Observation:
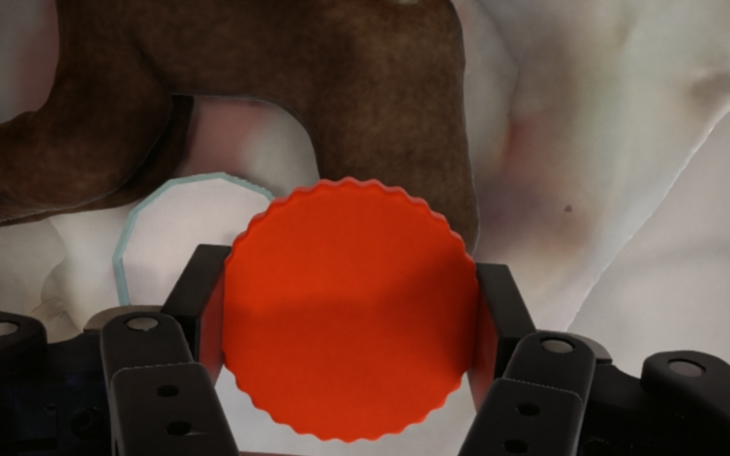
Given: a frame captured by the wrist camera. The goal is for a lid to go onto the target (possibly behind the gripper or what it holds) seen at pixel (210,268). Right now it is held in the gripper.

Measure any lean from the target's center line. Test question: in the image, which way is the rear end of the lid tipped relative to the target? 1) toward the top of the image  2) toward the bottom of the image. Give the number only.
2
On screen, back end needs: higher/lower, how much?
Higher, 7°
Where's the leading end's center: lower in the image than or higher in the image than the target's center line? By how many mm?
lower, 4 mm
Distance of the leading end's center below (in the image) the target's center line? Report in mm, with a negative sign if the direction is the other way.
4
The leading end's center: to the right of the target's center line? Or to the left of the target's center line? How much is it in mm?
right, 30 mm
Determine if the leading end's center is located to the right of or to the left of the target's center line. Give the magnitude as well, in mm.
right, 30 mm
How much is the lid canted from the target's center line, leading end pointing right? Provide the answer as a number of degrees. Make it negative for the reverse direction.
5
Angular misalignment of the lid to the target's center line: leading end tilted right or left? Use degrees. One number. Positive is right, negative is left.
5
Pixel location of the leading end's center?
(349, 306)
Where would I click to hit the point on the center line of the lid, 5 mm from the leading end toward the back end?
(348, 313)
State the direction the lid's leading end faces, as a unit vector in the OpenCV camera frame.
[-0.01, -0.19, 0.98]
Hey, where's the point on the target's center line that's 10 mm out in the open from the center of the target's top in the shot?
(206, 273)
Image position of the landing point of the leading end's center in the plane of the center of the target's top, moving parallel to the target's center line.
(337, 282)
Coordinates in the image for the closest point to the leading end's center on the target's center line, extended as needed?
(194, 289)
